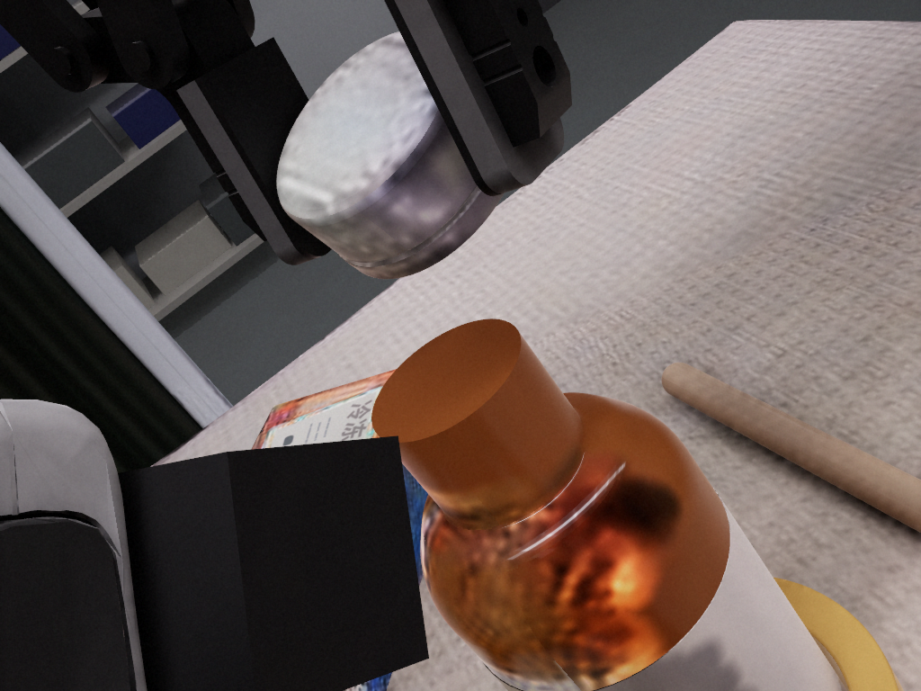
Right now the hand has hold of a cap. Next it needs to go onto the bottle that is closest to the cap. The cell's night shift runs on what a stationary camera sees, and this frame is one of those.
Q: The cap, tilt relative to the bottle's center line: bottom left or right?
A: right
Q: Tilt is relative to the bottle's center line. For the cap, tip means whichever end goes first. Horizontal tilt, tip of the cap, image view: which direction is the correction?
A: Left
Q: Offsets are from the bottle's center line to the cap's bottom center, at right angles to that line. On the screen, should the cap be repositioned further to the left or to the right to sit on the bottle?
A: It should be repositioned further to the left.
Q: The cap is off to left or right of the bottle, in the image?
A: Right
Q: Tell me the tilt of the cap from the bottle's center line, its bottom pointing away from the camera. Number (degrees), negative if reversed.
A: +15
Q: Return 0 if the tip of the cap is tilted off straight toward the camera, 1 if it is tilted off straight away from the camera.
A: 1
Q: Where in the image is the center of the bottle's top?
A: (444, 377)
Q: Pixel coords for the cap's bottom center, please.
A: (429, 182)
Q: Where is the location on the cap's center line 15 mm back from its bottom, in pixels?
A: (374, 132)
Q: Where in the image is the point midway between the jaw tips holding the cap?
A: (408, 180)
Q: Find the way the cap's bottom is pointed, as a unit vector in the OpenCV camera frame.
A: [0.60, 0.46, 0.65]
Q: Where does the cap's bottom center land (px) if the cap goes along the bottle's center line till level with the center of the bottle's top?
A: (520, 321)
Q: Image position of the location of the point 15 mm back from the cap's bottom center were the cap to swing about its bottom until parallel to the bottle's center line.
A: (384, 112)
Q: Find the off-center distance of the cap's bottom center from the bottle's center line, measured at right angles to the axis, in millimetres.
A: 18.5 mm
